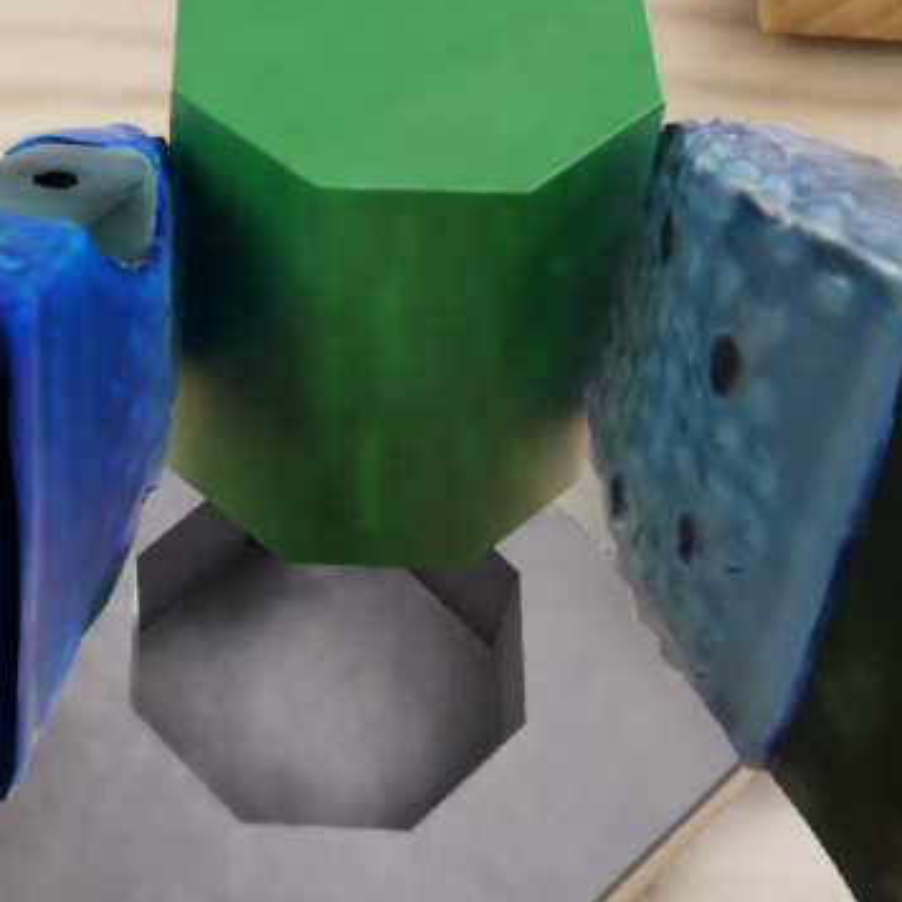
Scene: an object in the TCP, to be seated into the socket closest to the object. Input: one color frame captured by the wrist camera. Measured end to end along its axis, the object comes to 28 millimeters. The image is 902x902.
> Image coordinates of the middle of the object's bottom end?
(368, 414)
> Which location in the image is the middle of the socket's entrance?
(326, 638)
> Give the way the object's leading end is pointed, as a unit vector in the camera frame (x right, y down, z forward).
[0.03, 0.68, 0.73]
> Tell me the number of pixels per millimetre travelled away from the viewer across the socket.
12.4
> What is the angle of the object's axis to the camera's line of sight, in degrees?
44
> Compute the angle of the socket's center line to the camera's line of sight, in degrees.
23
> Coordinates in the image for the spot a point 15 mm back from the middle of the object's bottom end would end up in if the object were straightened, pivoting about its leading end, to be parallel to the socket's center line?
(391, 282)
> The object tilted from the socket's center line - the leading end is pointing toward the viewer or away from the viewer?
Toward
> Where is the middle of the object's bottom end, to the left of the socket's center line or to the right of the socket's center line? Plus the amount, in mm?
0 mm
